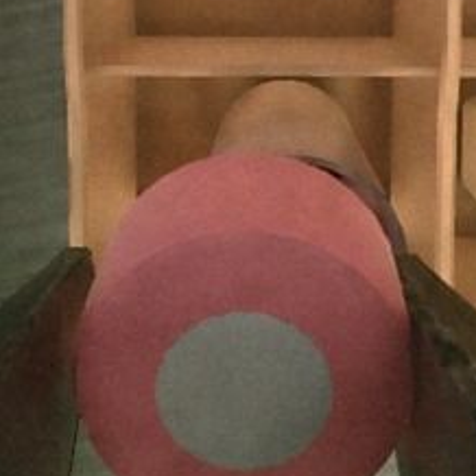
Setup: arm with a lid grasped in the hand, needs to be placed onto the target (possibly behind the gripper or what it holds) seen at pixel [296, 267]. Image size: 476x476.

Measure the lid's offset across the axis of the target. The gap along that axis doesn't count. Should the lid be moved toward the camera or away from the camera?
away from the camera

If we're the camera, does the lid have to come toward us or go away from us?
away from us

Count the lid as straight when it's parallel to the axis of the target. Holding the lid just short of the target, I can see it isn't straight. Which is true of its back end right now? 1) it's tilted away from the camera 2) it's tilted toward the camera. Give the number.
1

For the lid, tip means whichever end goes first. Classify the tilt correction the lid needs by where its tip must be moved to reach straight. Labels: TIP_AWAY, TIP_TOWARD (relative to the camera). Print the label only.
TIP_AWAY

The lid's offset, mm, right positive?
-7.8 mm
